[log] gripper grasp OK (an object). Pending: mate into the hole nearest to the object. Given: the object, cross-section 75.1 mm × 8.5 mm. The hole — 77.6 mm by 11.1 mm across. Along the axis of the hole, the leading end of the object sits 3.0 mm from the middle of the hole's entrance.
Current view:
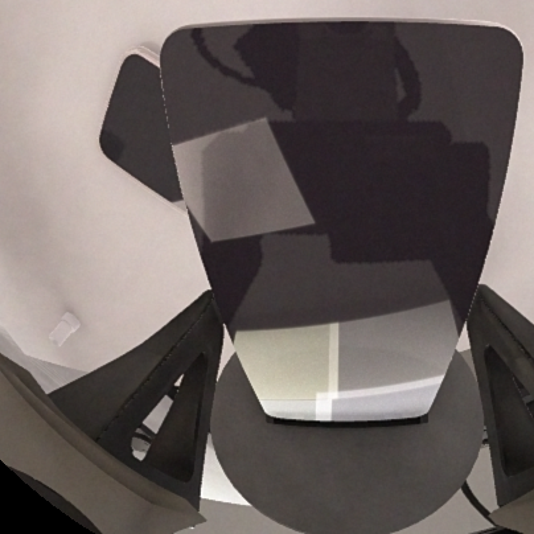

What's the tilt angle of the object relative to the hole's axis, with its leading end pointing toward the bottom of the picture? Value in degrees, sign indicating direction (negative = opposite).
+16

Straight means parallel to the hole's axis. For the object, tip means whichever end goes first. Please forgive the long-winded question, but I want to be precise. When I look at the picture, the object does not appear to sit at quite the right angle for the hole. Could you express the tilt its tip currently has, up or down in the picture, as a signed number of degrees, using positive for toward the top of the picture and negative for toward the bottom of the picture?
-16°
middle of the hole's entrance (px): (347, 417)
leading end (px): (346, 413)
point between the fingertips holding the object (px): (344, 308)
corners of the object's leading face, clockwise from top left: (274, 403), (418, 402), (421, 416), (272, 417)
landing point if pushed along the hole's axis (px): (346, 414)
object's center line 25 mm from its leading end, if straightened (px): (346, 409)
